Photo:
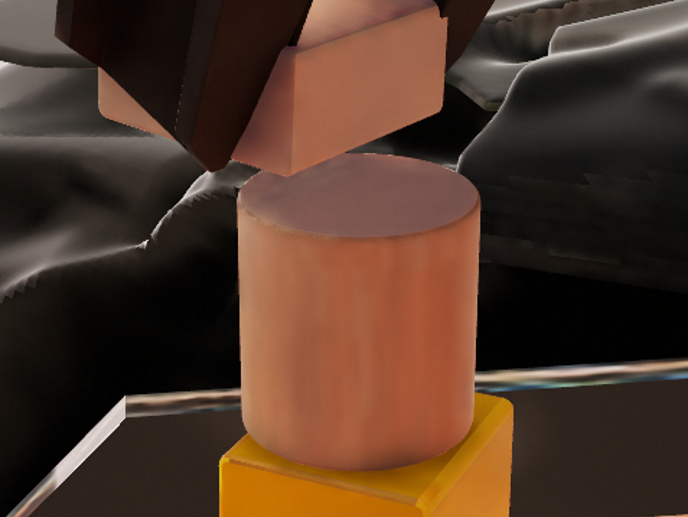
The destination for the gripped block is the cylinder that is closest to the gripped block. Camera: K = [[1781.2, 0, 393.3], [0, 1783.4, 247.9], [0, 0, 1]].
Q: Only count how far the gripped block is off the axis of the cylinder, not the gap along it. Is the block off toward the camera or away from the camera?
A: away from the camera
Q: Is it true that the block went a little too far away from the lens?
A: Yes
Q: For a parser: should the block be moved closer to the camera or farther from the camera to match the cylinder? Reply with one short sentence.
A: It should be moved closer to the camera.
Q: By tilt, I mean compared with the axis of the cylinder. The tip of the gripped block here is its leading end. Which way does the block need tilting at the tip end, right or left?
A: Right
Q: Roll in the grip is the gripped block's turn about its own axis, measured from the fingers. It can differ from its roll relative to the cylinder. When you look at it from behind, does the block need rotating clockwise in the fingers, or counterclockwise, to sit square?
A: clockwise
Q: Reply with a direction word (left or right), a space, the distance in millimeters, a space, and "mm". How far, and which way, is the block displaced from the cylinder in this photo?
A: left 10.3 mm
